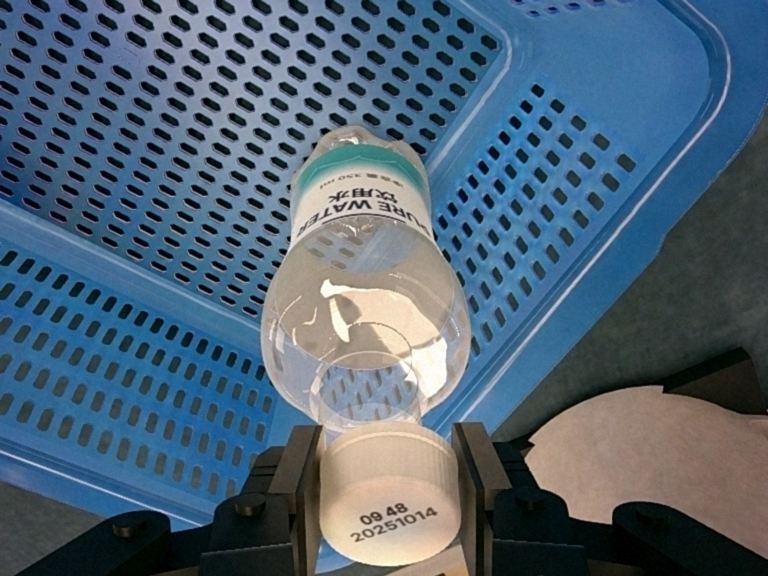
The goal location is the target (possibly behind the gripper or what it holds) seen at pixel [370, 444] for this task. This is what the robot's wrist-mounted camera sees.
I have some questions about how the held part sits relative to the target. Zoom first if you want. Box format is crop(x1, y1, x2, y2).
crop(210, 316, 470, 576)
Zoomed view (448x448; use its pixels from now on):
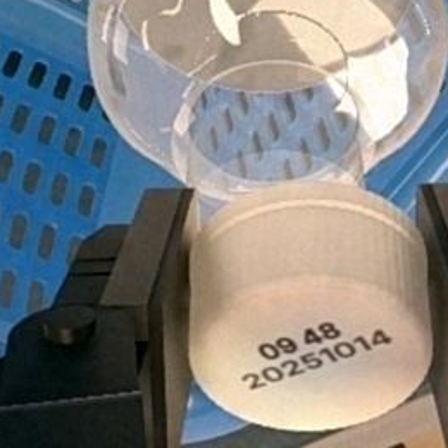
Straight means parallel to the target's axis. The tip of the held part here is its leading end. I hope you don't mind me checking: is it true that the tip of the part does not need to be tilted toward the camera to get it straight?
Yes
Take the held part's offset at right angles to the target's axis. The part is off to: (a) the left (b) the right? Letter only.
b
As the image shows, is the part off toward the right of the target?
Yes
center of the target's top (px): [277, 222]
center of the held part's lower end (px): [308, 263]
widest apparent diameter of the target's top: 185 px
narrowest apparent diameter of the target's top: 137 px
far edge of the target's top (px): [281, 288]
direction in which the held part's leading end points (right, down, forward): [-0.02, -0.57, 0.82]
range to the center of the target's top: 15.8 cm
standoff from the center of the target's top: 7.8 mm
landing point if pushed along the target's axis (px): [304, 220]
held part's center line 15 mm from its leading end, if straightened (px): [314, 358]
